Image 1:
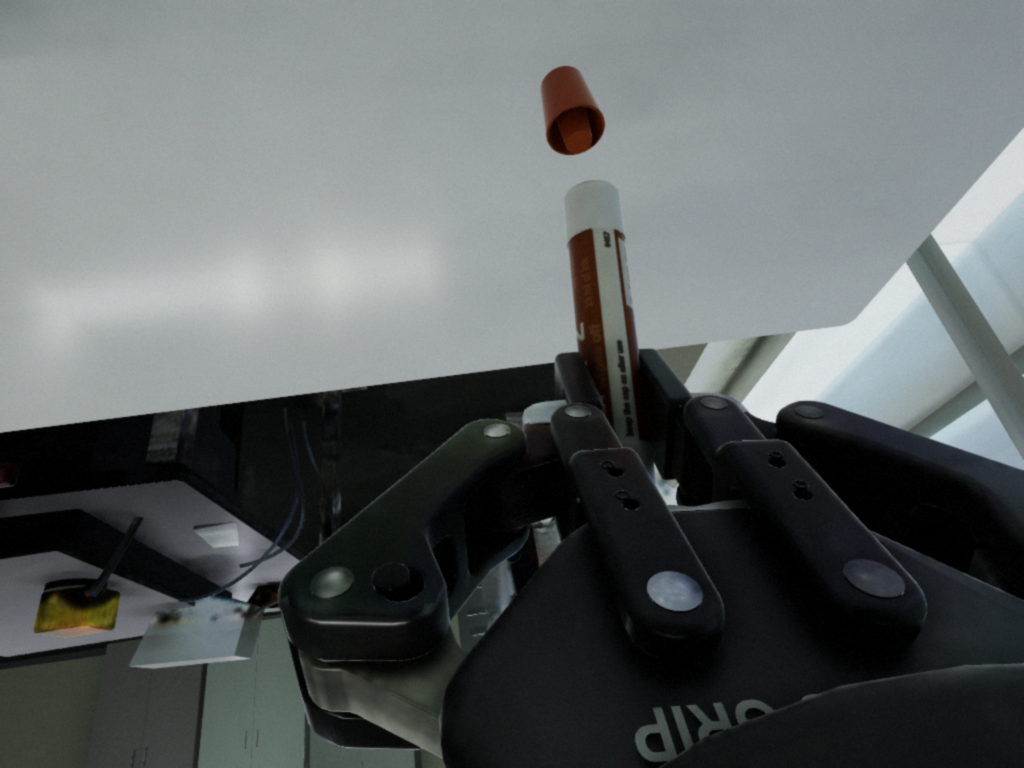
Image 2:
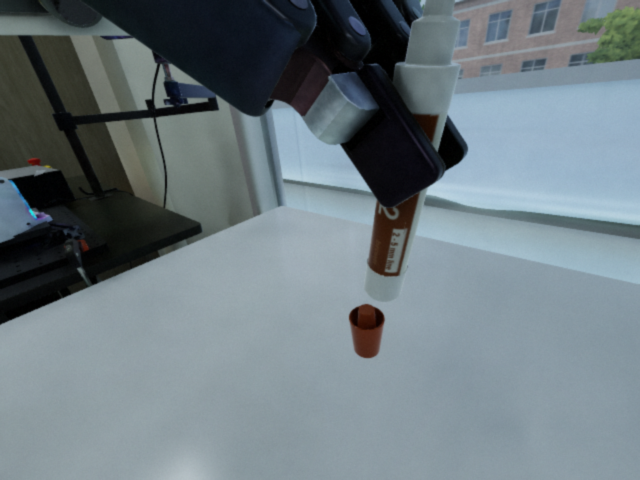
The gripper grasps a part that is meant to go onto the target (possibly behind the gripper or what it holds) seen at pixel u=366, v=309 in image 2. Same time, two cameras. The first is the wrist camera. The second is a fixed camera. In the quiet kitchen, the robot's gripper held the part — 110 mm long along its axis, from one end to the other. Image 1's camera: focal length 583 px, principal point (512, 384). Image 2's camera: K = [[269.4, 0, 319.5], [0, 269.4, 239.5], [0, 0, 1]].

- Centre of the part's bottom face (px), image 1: (591, 197)
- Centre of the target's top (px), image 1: (579, 142)
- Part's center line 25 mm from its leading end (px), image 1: (598, 267)
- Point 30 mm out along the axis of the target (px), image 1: (600, 211)
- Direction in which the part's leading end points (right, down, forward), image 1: [-0.05, -0.94, 0.33]
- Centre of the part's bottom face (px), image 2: (382, 288)
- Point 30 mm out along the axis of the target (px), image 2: (366, 260)
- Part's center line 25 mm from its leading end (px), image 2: (389, 248)
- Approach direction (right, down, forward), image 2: [0.08, 0.89, 0.45]
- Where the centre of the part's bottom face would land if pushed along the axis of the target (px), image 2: (381, 313)
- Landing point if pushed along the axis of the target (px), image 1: (580, 162)
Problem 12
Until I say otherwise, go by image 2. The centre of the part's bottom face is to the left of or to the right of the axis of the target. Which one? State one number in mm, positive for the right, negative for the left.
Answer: 8
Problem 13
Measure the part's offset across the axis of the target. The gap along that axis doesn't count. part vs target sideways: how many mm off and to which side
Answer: 8 mm, right
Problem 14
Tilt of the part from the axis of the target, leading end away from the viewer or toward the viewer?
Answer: Away
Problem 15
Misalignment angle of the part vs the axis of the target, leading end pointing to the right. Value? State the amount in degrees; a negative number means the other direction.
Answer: -6
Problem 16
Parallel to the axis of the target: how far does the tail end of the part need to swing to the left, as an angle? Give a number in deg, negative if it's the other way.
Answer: 6
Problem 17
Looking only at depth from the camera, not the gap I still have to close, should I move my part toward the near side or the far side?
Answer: Toward the far side.
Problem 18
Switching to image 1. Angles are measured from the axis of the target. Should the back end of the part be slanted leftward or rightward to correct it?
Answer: It should be slanted rightward.
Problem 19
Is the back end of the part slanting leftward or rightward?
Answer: It slants leftward.
